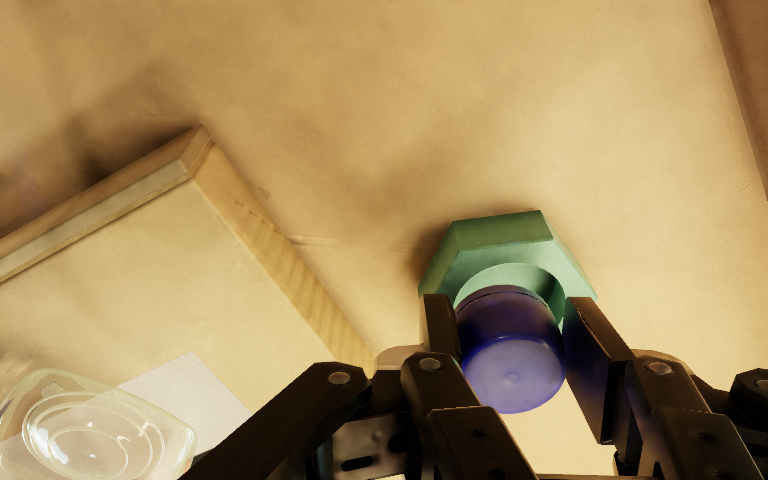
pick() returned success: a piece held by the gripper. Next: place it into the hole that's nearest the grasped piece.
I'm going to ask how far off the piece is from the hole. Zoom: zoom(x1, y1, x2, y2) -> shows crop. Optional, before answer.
zoom(360, 200, 640, 480)
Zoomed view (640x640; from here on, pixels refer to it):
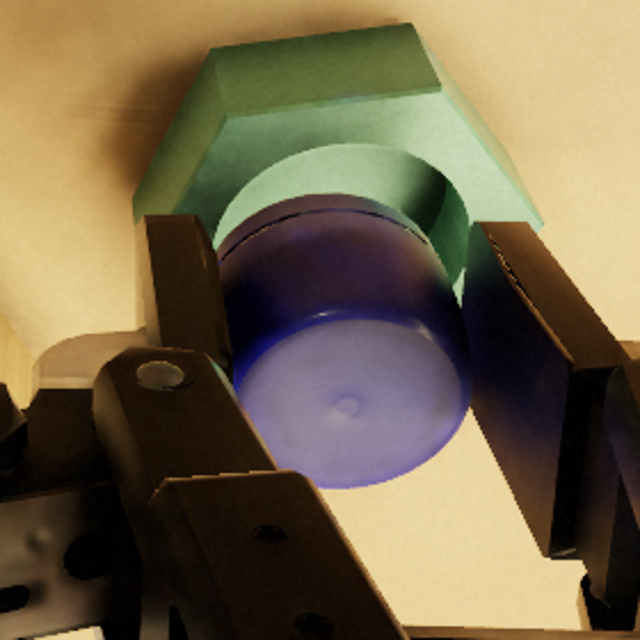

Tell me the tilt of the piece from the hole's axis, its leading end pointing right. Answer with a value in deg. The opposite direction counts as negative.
1

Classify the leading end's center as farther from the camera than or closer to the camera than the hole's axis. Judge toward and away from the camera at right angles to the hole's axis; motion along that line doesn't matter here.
Closer

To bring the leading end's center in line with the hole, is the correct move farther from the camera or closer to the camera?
Farther

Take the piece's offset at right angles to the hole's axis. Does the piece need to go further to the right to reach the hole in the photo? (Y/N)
Y

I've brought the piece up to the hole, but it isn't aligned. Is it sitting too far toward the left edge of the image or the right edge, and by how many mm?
The left edge, 4 mm
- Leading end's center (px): (319, 285)
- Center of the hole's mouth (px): (340, 250)
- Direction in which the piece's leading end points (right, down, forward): [0.01, -0.51, 0.86]
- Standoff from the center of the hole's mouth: 13 mm
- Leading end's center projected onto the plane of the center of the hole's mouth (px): (302, 223)
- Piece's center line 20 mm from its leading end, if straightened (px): (348, 397)
